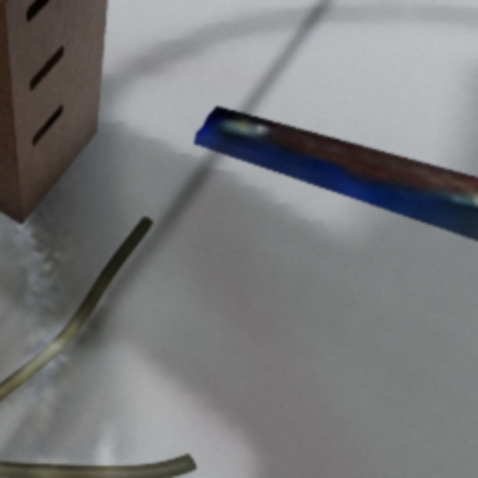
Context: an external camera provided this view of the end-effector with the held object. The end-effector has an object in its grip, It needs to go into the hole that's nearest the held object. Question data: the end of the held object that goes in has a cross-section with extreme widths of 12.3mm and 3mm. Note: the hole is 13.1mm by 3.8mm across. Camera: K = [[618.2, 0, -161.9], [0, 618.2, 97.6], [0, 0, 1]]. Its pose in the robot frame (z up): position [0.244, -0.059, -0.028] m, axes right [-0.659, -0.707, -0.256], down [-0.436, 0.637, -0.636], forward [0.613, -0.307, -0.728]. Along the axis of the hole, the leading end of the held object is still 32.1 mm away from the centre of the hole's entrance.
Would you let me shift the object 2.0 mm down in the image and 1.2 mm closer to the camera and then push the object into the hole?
No. Tilt the object's rear end 6 degrees down in the image and 7 degrees farther from the camera, pivoting on its leading end. Turn it 15 degrees counterclockwise, as seen from its rear end. Then make that move, and guide it straight in.
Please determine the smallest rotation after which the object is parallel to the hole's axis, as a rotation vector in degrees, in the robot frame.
[0, -10, -1]
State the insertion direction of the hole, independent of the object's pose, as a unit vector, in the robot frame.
[1.00, 0.04, 0.00]
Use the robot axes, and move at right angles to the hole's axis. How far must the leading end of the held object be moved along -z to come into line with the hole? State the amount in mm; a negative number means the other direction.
+0.2
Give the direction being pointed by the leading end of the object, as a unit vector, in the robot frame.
[0.99, 0.05, -0.17]
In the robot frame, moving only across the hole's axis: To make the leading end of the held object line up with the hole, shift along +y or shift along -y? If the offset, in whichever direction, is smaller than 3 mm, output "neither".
neither
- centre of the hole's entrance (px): [47, 68]
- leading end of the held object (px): [204, 124]
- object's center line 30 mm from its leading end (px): [408, 186]
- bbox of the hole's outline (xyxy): [29, 43, 63, 92]
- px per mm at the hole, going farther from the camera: 1.7
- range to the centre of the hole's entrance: 14.4 cm
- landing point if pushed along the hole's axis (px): [53, 60]
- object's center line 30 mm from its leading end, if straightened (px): [398, 205]
